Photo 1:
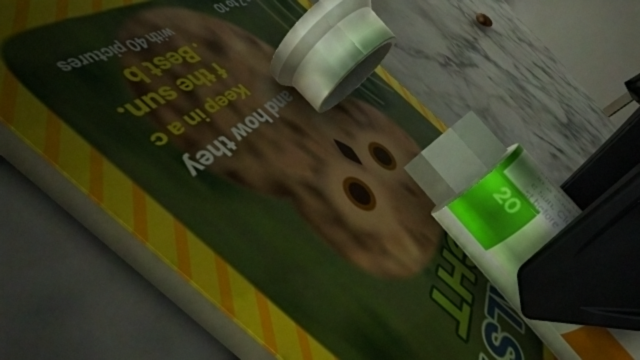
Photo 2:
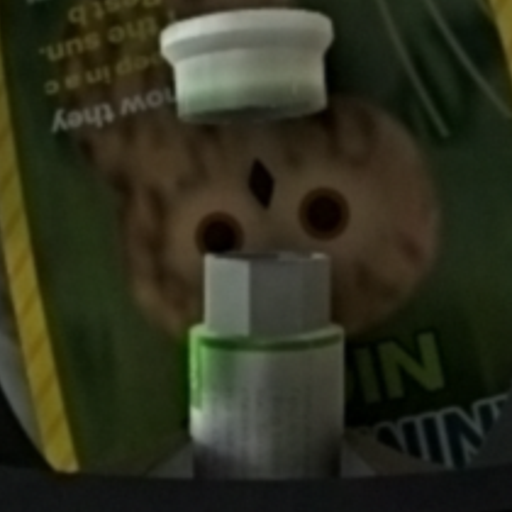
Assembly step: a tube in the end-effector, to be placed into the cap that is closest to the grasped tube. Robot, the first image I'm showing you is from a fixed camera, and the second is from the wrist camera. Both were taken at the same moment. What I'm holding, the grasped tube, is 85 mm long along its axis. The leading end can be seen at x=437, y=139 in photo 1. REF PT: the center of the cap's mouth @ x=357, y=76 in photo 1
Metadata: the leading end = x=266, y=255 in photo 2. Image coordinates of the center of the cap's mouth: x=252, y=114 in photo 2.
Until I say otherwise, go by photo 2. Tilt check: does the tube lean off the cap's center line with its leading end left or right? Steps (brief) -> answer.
Leading end at x=266, y=255
30 mm back along its center line: x=266, y=410
If it were straight, that would be at x=278, y=409
The difference has a component of 12.0 px left
At about 5.36 px/mm, that's 12.0 / 5.36 = 2.2 mm
Its rear end leans asin(2.2 / 30) = 4° that way, so its leading end points right
So: right
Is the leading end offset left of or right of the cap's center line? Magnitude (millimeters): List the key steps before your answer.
Leading end at x=266, y=255, cap at x=252, y=114
Gap along the axis ≈ 27.3 mm
Pushed straight in, it lands at x=254, y=111
Its miss has a component of 2.4 px right
Scale that way ≈ 5.22 px/mm
Offset = 2.4 / 5.22 = 0.5 mm
So: 0.5 mm right
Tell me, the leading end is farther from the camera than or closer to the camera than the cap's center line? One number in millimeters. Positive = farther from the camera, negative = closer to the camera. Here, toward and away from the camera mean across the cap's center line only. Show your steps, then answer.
Photo 2: leading end at x=266, y=255, cap at x=252, y=114
Photo 1: leading end at x=437, y=139, cap at x=357, y=76
Let g be the gap along the axis, d the offset away from photo 2's camera, and s the offset to the right in photo 2
s ≈ 0.5 mm
In photo 2 it looks 26.7 mm out along the axis: 0.99 g + 0.1 d = 26.7
In photo 1 it looks 4.4 mm across the axis (right is positive): -0.98 d + 0.22 s = 4.4
Solving: g = 27.4 mm, d = -4.4 mm
So: -4.4
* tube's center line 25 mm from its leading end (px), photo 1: x=501, y=211
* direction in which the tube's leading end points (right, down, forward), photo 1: [-0.64, -0.76, 0.12]
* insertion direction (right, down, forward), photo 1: [-0.67, -0.74, 0.05]
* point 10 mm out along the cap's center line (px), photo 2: x=256, y=165
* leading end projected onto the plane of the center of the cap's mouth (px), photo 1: x=368, y=65
